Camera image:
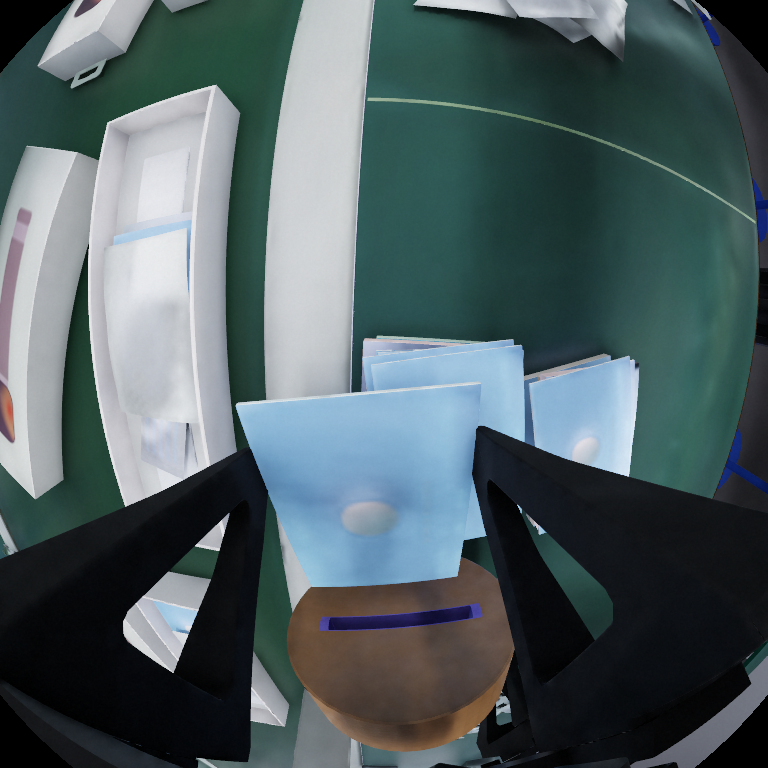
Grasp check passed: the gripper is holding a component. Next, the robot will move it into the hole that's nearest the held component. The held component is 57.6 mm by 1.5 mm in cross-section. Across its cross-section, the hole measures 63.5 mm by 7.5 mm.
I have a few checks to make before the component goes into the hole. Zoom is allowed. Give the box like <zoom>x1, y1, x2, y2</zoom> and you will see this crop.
<zoom>250, 270, 710, 730</zoom>
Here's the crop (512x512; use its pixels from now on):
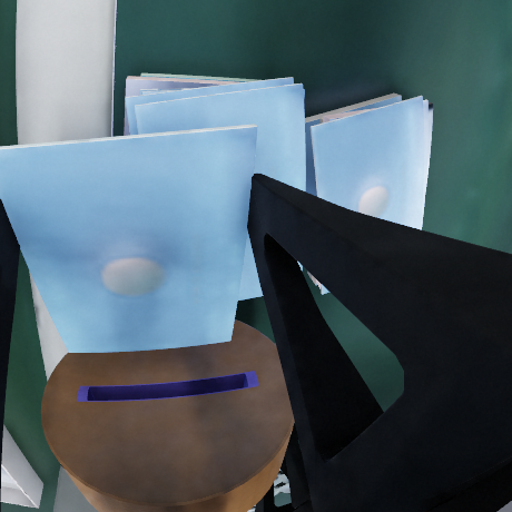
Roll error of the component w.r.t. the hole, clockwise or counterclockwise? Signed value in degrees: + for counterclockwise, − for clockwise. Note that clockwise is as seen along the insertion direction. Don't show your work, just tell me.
1
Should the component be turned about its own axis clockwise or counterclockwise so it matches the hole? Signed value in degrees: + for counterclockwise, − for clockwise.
-1
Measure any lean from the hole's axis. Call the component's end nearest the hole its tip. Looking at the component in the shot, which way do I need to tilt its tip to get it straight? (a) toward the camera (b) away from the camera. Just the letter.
a
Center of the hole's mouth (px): (167, 390)
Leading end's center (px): (149, 348)
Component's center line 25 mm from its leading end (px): (143, 311)
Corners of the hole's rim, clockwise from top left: (88, 386), (245, 373), (248, 386), (86, 400)
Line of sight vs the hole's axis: 36 degrees
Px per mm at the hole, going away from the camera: 1.9
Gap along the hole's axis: 27.2 mm
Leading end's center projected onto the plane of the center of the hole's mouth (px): (157, 391)
